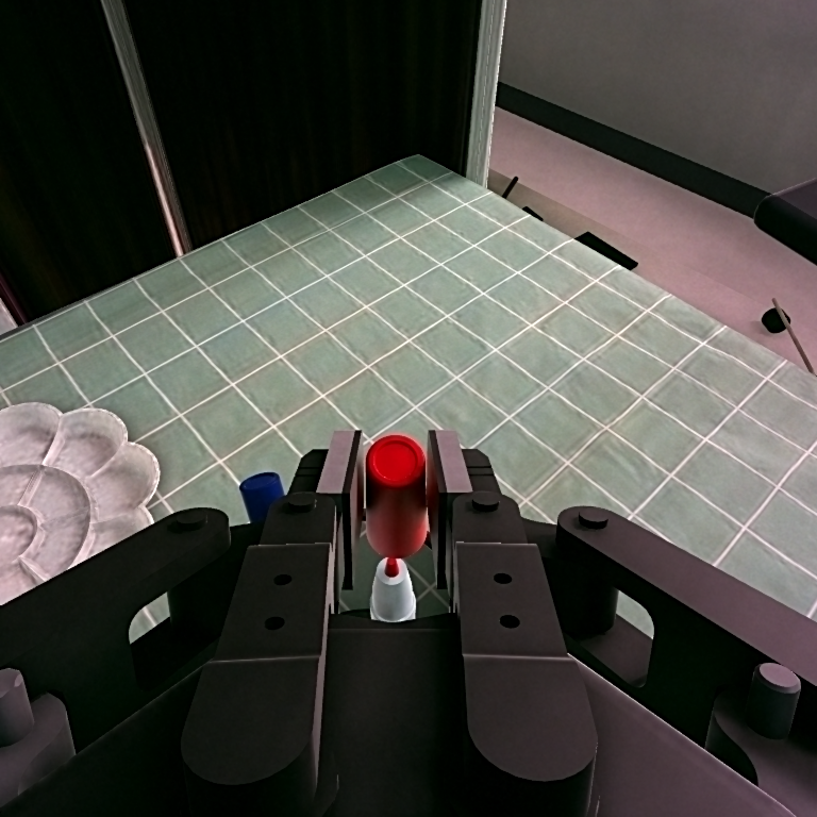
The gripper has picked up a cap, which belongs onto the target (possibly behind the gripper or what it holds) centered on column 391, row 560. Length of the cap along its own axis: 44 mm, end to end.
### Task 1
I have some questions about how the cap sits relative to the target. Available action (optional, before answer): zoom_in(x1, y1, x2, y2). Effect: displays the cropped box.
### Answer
zoom_in(320, 430, 510, 620)
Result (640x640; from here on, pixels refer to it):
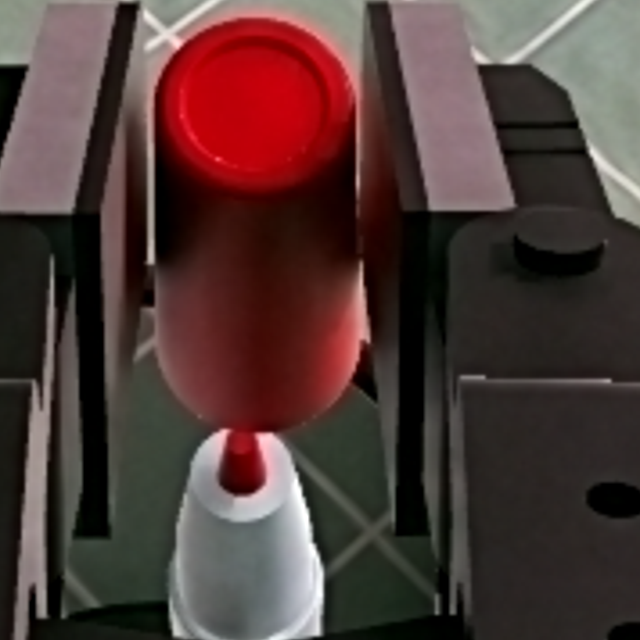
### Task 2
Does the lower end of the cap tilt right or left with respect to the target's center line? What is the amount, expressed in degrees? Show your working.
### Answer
Lower end at (258, 334)
30 mm back along its center line: (255, 189)
If it were straight, that would be at (255, 129)
The difference has a component of 1.5 px left
At about 13.86 px/mm, that's 1.5 / 13.86 = 0.1 mm
Its tail end leans asin(0.1 / 30) = 0° that way
Answer: 0°
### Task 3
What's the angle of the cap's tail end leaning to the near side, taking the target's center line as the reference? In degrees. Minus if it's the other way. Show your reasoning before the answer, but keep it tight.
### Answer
Lower end at (258, 334)
30 mm back along its center line: (255, 189)
If it were straight, that would be at (255, 129)
The difference has a component of 56.3 px to the near side
At about 11.48 px/mm, that's 56.3 / 11.48 = 4.9 mm
Its tail end leans asin(4.9 / 30) = 9° that way, so its lower end points to the far side
Answer: 9
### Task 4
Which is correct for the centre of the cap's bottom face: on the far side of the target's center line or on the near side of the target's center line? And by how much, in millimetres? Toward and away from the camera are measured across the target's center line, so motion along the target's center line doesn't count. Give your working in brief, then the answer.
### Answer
Lower end at (258, 334), target at (241, 439)
Gap along the axis ≈ 26.9 mm
Pushed straight on, it lands at (259, 479)
Its miss has a component of 39.8 px to the near side
Scale that way ≈ 9.81 px/mm
Offset = 39.8 / 9.81 = 4.1 mm
Answer: 4.1 mm to the near side
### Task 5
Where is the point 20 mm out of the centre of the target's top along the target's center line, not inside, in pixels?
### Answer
(239, 333)
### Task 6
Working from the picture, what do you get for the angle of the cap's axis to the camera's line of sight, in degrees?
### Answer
20
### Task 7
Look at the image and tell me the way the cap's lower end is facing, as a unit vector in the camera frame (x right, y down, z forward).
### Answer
[-0.01, 0.51, 0.86]
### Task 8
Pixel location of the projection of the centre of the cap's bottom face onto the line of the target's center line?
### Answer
(238, 293)
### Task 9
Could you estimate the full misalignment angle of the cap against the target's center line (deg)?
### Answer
9
